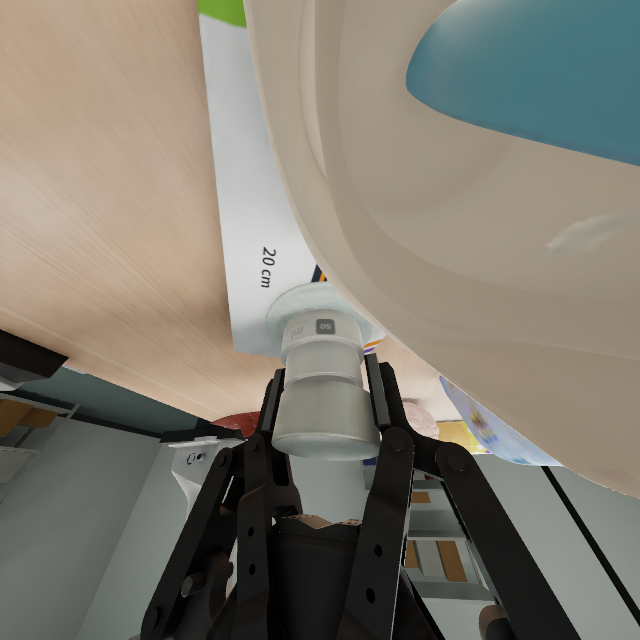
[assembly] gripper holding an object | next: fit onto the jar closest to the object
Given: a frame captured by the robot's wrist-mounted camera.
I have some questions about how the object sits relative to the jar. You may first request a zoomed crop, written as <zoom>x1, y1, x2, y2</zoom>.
<zoom>260, 340, 400, 480</zoom>
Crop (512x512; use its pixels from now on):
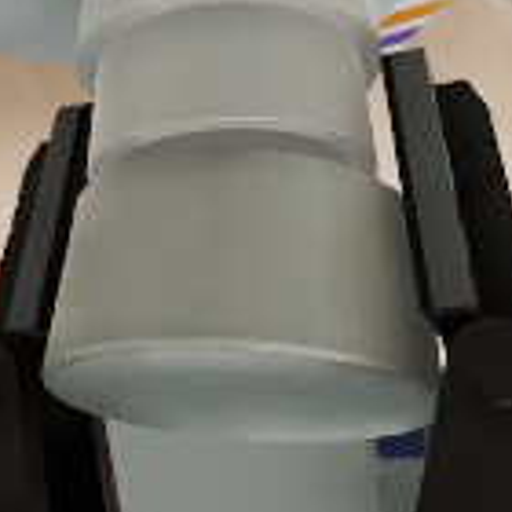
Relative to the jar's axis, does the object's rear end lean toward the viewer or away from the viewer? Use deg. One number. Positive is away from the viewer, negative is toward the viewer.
-4
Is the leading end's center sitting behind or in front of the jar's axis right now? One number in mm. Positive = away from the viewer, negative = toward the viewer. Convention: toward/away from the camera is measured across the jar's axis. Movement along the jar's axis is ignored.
8.2
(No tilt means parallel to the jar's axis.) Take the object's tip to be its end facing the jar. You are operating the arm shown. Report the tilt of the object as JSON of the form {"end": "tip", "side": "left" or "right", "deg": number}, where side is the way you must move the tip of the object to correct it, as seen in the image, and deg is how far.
{"end": "tip", "side": "left", "deg": 5}
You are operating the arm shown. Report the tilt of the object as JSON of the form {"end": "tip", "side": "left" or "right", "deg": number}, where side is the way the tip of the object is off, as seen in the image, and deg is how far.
{"end": "tip", "side": "right", "deg": 5}
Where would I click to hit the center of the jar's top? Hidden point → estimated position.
(233, 184)
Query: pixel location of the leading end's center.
(246, 229)
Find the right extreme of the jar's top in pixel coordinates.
(379, 179)
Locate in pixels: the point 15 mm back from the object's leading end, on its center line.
(242, 336)
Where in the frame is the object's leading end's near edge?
(245, 147)
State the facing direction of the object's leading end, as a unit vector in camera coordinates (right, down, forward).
[0.06, -0.71, 0.71]
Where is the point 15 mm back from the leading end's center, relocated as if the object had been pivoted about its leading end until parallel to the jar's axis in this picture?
(250, 338)
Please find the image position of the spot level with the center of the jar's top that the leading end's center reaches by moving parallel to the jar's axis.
(245, 202)
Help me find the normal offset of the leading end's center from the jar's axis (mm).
8.4 mm
